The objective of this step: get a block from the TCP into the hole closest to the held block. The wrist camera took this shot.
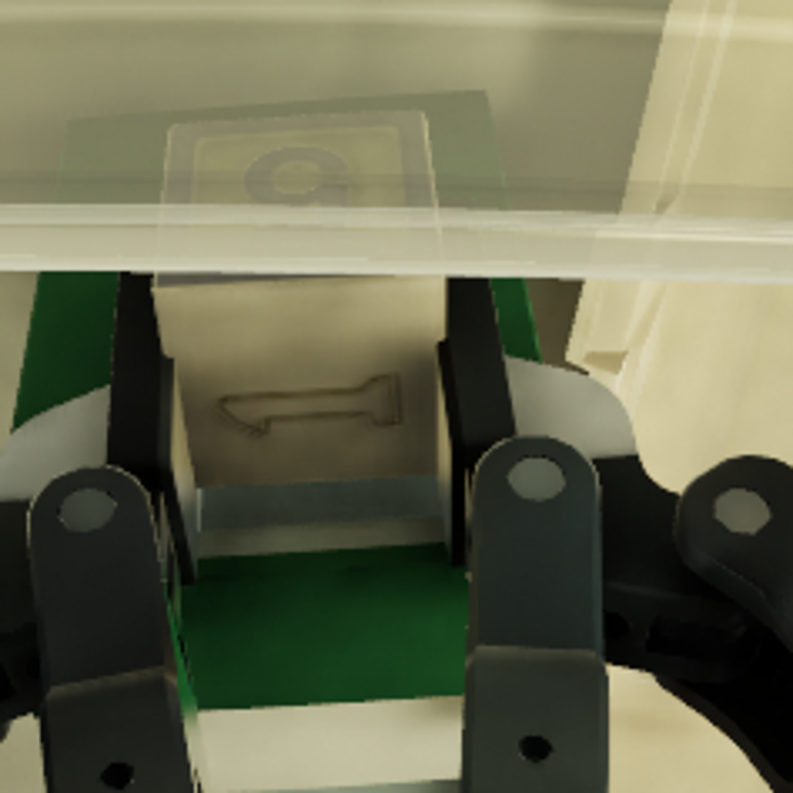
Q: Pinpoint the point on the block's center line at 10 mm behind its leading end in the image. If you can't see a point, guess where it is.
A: (308, 331)
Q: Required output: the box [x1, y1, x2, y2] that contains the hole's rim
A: [176, 323, 460, 532]
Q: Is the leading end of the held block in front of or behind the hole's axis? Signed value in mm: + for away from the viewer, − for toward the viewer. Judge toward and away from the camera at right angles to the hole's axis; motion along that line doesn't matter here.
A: 1.7
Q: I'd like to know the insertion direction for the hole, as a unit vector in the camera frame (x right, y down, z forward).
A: [0.05, 0.72, 0.70]
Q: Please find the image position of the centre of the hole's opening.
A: (314, 421)
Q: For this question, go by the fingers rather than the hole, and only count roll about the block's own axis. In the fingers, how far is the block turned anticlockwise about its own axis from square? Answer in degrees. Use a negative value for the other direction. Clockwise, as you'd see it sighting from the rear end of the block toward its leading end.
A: -1.3
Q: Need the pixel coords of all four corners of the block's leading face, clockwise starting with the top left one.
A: (197, 317), (427, 304), (446, 478), (187, 492)
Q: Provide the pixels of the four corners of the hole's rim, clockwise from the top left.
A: (186, 340), (436, 323), (460, 514), (176, 532)
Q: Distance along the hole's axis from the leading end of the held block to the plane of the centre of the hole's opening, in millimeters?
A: 3.1 mm
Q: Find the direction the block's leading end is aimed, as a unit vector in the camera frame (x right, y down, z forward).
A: [0.04, 0.71, 0.70]
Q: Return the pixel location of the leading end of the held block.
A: (314, 392)
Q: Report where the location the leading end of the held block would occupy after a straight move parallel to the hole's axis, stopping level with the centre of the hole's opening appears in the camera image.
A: (316, 411)
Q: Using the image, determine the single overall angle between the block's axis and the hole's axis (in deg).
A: 0.7
